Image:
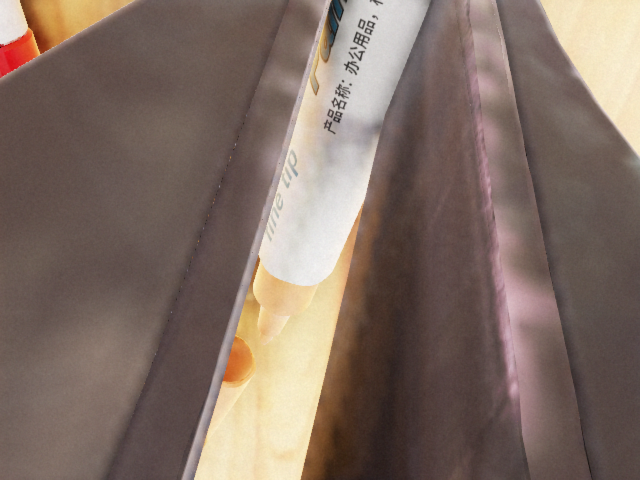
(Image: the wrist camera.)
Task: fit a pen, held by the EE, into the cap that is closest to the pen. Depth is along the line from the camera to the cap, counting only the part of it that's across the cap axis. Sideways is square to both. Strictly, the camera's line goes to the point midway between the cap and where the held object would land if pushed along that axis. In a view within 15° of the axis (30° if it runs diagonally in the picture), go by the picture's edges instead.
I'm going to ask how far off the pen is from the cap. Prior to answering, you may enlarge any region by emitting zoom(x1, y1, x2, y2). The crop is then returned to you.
zoom(100, 230, 320, 450)
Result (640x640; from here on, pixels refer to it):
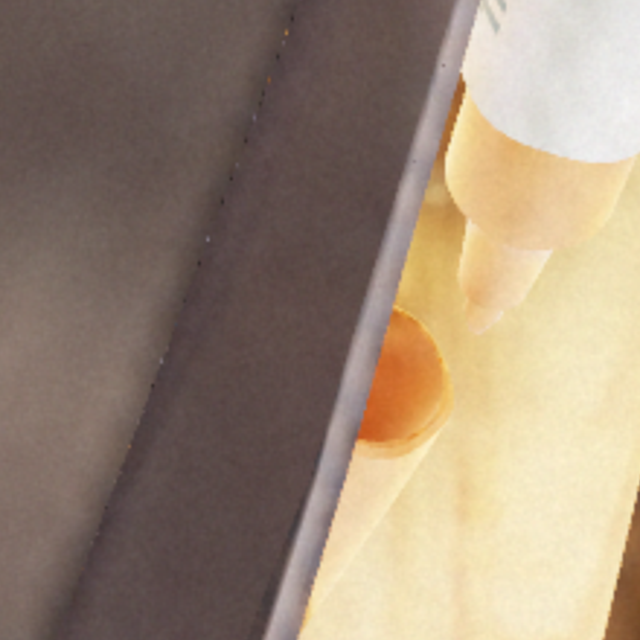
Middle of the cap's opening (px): [362, 367]
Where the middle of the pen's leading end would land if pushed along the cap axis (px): [448, 369]

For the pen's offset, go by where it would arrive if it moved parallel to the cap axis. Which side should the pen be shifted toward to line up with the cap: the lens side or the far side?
the lens side

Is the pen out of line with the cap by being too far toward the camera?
No

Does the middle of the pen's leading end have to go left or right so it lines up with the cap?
Left

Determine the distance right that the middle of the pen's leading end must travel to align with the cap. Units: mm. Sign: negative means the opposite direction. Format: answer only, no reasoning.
-5
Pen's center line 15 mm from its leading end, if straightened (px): [572, 178]
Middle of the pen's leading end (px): [476, 327]

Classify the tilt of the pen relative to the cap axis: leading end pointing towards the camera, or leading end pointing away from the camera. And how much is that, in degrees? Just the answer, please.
6 deg away

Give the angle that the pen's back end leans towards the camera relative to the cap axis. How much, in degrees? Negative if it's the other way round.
+6
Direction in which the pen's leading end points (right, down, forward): [-0.27, 0.68, 0.69]
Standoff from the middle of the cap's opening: 5 mm
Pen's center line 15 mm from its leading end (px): [531, 179]
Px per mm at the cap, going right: 15.9

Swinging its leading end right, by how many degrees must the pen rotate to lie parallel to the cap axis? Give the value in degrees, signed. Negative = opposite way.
-8

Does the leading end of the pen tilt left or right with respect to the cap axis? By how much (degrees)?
8 deg right
